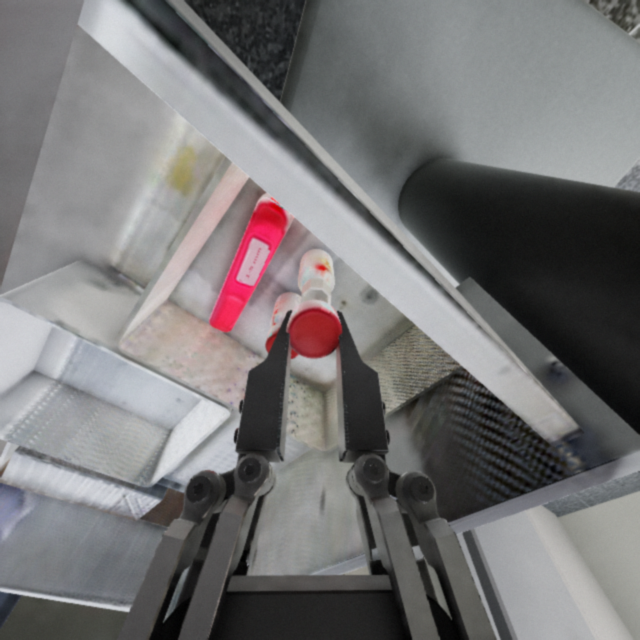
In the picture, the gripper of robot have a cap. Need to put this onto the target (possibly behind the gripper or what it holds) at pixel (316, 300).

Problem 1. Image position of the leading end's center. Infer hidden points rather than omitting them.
(314, 324)
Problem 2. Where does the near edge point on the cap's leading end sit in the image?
(314, 299)
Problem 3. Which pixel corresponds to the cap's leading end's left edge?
(288, 323)
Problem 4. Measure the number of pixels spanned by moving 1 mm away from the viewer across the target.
1.5
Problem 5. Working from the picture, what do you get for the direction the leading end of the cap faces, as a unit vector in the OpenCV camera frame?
[-0.02, -0.30, 0.95]
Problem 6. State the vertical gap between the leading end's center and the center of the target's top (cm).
3.42 cm
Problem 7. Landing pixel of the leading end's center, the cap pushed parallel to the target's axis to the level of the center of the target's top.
(315, 289)
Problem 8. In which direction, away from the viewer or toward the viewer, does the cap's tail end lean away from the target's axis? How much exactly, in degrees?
toward, 16°
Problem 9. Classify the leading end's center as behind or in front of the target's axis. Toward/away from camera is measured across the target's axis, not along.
in front
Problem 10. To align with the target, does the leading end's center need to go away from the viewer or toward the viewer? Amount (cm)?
away, 0.74 cm
